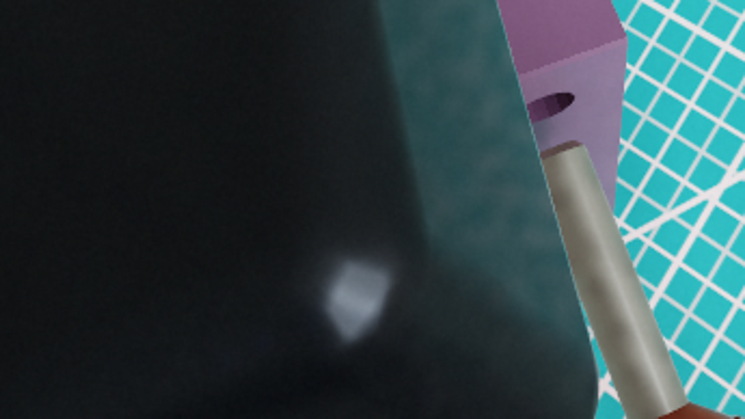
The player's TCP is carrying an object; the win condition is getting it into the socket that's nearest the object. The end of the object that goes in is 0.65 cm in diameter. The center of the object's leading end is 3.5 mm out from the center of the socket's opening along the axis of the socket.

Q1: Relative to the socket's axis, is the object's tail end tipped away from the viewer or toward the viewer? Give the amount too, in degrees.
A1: 13 deg away

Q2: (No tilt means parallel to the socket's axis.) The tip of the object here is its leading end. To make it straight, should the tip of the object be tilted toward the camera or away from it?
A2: The tip should be tilted 13° away from the camera.

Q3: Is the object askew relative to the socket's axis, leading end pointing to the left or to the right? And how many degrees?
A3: 0 deg

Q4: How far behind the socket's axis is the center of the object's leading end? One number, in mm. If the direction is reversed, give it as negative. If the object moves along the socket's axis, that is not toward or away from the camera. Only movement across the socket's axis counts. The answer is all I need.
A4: +3.2

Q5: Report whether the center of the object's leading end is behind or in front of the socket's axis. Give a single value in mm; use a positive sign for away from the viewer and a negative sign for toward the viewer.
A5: +3.2

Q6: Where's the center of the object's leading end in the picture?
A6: [553, 148]

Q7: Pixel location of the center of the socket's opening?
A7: [543, 108]

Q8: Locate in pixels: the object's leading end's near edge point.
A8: [552, 146]

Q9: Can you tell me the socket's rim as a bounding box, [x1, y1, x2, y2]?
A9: [512, 92, 574, 123]

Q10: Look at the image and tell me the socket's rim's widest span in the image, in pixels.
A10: 67

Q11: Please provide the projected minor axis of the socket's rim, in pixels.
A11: 21

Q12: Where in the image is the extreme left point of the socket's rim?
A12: [512, 120]

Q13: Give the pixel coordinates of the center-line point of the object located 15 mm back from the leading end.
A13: [607, 284]

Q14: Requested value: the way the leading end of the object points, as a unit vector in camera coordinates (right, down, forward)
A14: [-0.35, -0.89, 0.30]

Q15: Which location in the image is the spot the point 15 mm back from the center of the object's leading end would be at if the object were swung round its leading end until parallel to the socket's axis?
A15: [606, 281]

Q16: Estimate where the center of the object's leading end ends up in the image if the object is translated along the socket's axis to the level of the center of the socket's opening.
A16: [541, 119]
